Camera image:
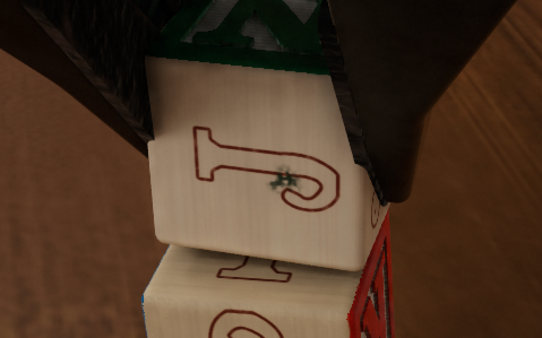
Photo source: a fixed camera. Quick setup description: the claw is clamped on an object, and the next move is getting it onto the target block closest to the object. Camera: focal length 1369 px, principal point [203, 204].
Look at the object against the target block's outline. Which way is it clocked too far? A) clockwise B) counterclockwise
A
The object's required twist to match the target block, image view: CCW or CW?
CCW
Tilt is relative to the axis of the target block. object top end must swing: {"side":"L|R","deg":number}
{"side":"L","deg":3.5}
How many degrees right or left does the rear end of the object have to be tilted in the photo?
3.5° left.
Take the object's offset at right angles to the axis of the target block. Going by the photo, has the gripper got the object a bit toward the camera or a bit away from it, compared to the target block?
A bit away from the camera, 6 mm.
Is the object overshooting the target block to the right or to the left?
right
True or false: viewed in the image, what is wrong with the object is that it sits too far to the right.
True
